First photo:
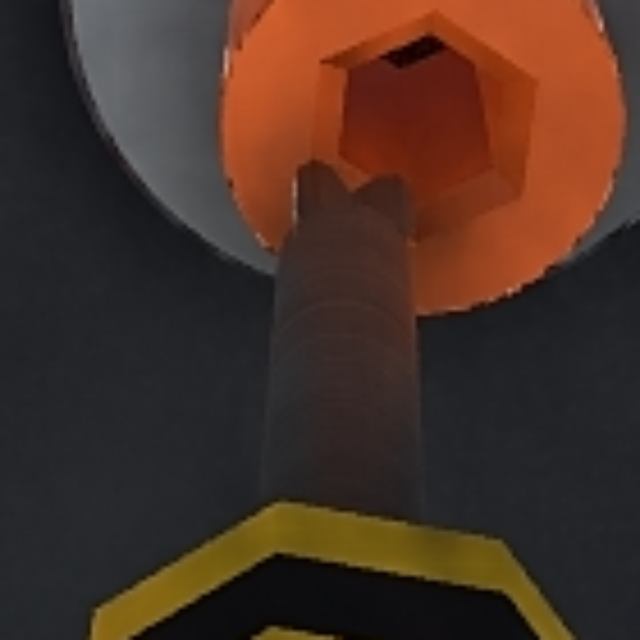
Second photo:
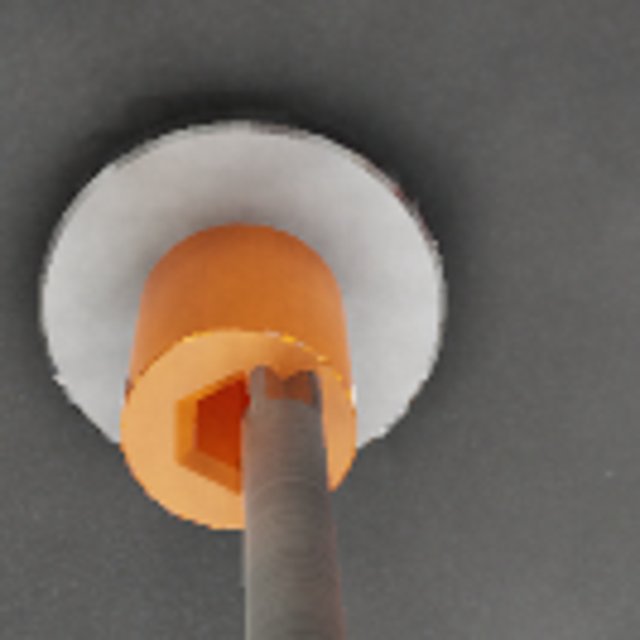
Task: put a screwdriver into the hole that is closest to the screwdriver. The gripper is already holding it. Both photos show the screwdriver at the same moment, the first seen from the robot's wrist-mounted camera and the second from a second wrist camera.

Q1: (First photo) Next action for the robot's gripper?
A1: Move the screwdriver 5.6 mm to the right and 5.5 mm nearer to the camera. Then slide it straight in.
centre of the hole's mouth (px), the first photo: (422, 130)
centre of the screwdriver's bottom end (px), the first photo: (346, 210)
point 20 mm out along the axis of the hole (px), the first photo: (434, 242)
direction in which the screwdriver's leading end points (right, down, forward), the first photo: [0.00, -0.38, 0.92]
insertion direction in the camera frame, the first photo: [-0.02, -0.38, 0.92]
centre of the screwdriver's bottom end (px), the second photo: (280, 389)
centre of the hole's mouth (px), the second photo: (239, 434)
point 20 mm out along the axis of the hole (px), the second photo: (237, 530)
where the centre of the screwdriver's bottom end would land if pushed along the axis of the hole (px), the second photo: (280, 388)
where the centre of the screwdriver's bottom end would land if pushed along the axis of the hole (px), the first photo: (346, 209)
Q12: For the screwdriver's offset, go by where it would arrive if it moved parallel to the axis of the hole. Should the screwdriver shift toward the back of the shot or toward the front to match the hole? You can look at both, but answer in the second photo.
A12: Toward the back
